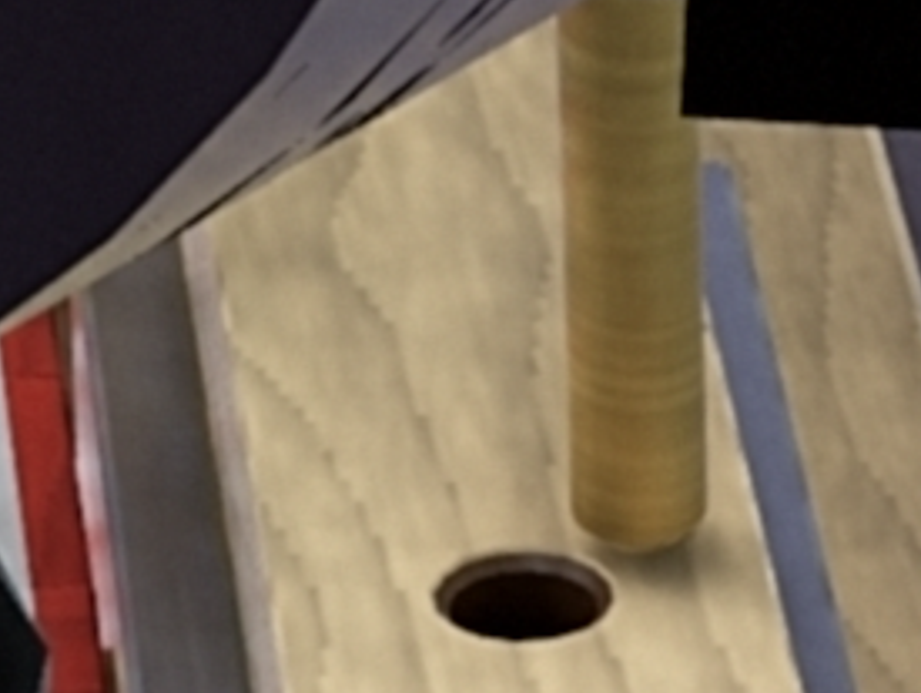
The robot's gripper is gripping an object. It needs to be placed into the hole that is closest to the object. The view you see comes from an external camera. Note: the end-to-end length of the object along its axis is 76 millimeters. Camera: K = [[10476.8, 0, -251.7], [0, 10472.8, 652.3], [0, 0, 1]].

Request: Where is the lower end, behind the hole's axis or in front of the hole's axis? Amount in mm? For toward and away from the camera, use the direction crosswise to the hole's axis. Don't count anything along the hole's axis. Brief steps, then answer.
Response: Lower end at (639, 530), hole at (523, 593)
Gap along the axis ≈ 0.8 mm
Pushed straight in, it lands at (639, 545)
Its miss has a component of 46.9 px away from the viewer
Scale that way ≈ 11.8 px/mm
Offset = 46.9 / 11.8 = 4.0 mm
Final answer: 4.0 mm behind
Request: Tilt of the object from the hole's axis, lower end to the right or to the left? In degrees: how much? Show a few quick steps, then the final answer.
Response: Lower end at (639, 530)
20 mm back along its center line: (630, 150)
If it were straight, that would be at (636, 125)
The difference has a component of 6.4 px to the left
At about 23.68 px/mm, that's 6.4 / 23.68 = 0.3 mm
Its tail end leans asin(0.3 / 20) = 1° that way, so its lower end points to the right
Final answer: 1° right
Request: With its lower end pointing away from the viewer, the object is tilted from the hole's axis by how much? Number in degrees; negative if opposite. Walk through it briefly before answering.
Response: Lower end at (639, 530)
20 mm back along its center line: (630, 150)
If it were straight, that would be at (636, 125)
The difference has a component of 23.3 px toward the viewer
At about 11.24 px/mm, that's 23.3 / 11.24 = 2.1 mm
Its tail end leans asin(2.1 / 20) = 6° that way, so its lower end points away from the viewer
Final answer: 6
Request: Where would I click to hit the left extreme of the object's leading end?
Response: (570, 532)
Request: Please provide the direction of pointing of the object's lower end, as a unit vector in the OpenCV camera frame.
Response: [0.07, 0.80, 0.60]
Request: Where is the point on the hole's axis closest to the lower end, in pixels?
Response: (523, 578)
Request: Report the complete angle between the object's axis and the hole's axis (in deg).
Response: 6
